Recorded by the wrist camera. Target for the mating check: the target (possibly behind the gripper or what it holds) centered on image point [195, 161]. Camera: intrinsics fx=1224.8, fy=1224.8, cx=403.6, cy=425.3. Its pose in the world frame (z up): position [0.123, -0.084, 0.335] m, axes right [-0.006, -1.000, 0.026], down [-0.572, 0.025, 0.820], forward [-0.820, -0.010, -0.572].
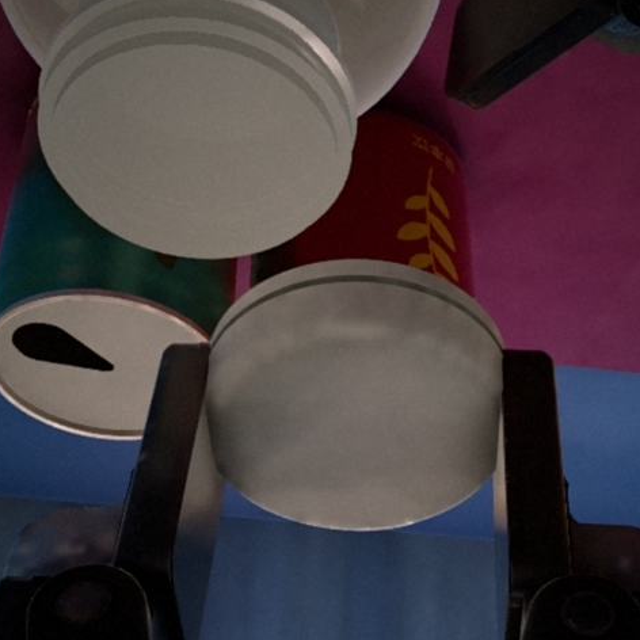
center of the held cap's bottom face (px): (357,373)
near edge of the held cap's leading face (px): (371,259)
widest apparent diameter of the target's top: 293 px
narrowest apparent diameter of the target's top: 212 px
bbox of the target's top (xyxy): [47, 44, 337, 259]
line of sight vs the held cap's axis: 46 degrees
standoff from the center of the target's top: 16.2 mm
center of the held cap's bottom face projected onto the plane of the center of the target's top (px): (357,280)
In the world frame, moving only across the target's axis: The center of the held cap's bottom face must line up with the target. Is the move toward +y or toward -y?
+y
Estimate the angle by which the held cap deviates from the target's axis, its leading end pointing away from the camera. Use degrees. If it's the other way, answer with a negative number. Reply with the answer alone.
7
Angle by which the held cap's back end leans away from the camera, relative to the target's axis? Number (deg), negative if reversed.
-7
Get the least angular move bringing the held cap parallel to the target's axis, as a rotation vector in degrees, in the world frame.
[0, -7, 0]
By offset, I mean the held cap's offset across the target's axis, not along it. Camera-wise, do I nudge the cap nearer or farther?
nearer
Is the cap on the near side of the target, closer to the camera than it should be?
No
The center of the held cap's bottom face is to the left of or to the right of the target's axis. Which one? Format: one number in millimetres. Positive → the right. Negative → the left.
21.6
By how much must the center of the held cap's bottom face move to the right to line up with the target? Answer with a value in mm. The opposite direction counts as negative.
-21.6
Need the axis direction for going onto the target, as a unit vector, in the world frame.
[0.00, 0.00, -1.00]
